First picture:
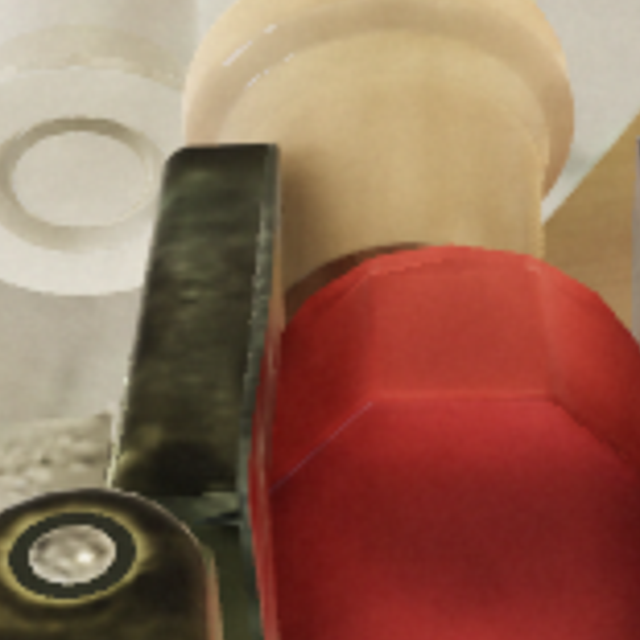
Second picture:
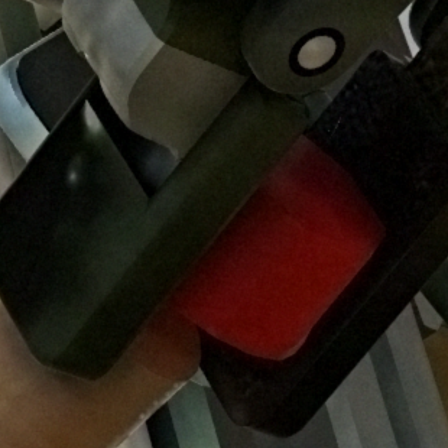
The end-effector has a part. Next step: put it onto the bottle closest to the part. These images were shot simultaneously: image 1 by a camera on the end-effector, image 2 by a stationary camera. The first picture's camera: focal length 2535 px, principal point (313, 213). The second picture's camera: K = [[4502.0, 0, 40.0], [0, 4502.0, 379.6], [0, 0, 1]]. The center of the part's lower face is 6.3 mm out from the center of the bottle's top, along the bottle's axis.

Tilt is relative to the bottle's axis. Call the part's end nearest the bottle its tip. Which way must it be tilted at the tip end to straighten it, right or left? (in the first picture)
left
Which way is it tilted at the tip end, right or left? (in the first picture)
right
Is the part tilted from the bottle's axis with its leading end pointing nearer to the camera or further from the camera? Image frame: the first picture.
further
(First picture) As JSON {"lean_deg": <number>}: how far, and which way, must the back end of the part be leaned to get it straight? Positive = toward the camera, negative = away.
{"lean_deg": -15}
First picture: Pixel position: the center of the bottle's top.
(402, 341)
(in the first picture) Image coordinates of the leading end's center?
(454, 411)
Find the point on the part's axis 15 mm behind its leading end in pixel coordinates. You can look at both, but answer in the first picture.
(463, 568)
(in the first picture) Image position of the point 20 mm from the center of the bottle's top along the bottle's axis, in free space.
(433, 604)
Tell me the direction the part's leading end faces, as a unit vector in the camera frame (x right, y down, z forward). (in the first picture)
[0.01, -0.51, 0.86]
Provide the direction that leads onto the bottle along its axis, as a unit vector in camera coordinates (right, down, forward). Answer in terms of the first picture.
[-0.06, -0.71, 0.70]
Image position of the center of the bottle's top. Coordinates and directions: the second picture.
(142, 306)
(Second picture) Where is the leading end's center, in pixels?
(203, 278)
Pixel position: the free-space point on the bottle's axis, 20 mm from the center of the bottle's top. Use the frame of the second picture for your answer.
(285, 201)
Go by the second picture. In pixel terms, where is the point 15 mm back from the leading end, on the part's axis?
(291, 169)
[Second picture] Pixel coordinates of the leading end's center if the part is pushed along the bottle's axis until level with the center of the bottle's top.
(158, 311)
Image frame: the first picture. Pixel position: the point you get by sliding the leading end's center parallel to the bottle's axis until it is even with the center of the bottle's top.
(444, 334)
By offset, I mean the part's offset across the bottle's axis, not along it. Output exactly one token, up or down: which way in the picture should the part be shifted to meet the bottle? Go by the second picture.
up
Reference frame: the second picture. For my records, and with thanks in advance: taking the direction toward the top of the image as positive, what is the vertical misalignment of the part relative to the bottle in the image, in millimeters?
-1 mm
